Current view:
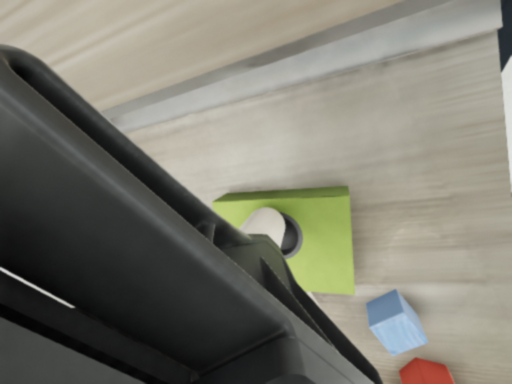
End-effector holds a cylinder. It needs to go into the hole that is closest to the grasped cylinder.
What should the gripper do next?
Tilt the cylinder's rear end 7 degrees to the left and 5 degrees toward the bottom of the picture, pivoting on its leading end. Move the cylinder 7.6 mm to the right and 9.3 mm toward the bottom of the picture. Then guide it straight in.
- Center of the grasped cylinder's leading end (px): (266, 225)
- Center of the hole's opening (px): (276, 236)
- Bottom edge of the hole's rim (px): (276, 255)
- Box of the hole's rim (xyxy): [256, 215, 298, 255]
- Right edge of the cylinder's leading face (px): (285, 227)
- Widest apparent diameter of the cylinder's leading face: 38 px
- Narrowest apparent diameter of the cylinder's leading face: 36 px
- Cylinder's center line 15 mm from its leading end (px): (263, 231)
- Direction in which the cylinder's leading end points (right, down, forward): [0.19, -0.16, 0.97]
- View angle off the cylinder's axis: 19 degrees
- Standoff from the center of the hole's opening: 3.5 mm
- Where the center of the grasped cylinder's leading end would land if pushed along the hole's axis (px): (267, 224)
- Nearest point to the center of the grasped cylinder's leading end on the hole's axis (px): (275, 238)
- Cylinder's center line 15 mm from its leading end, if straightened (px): (260, 233)
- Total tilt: 8 degrees
